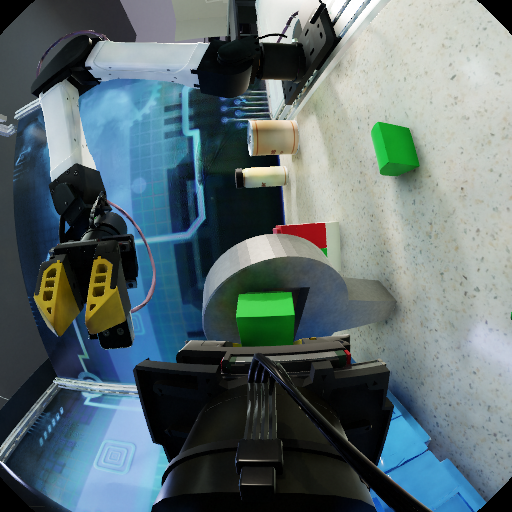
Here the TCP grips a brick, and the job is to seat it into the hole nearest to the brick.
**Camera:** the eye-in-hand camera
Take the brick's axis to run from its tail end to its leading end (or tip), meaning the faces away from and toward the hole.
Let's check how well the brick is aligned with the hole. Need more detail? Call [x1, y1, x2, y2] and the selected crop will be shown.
[220, 210, 370, 360]
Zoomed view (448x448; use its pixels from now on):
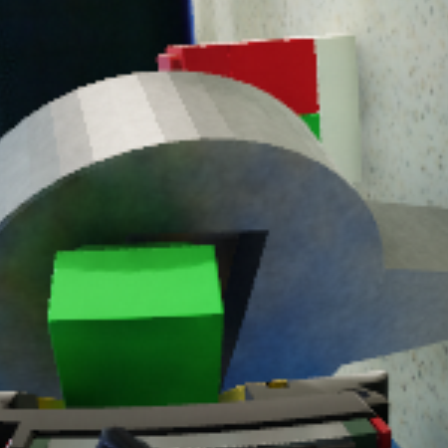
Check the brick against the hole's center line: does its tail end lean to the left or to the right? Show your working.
Leading end at (141, 336)
10 mm back along its center line: (141, 369)
If it were straight, that would be at (149, 367)
The difference has a component of 7.6 px to the left
At about 4.46 px/mm, that's 7.6 / 4.46 = 1.7 mm
Its tail end leans asin(1.7 / 10) = 10° that way, so its leading end points to the right
Answer: left
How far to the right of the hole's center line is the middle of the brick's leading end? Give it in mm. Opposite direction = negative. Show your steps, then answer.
Leading end at (141, 336), hole at (177, 336)
Gap along the axis ≈ 3.0 mm
Pushed straight in, it lands at (139, 327)
Its miss has a component of 34.3 px to the left
Scale that way ≈ 4.16 px/mm
Offset = 34.3 / 4.16 = 8.2 mm
Answer: -8.2
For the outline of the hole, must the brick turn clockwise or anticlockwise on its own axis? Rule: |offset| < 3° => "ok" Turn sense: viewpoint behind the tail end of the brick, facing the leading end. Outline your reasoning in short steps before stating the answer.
Across its leading end, its midline runs from (84, 338) to (197, 333)
Matched to the hole, that would run from (84, 331) to (197, 340)
So it's rolled about 10° anticlockwise
Answer: clockwise
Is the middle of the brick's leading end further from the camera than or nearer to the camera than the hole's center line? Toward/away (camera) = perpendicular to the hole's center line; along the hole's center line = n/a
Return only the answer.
nearer
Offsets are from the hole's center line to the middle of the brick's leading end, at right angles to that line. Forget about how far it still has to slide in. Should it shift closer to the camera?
No
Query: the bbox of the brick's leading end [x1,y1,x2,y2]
[71, 239, 199, 410]
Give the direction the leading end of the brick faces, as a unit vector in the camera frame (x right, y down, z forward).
[0.02, -0.53, 0.85]
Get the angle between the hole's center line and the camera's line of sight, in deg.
48
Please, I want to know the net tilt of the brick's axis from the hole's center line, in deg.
10
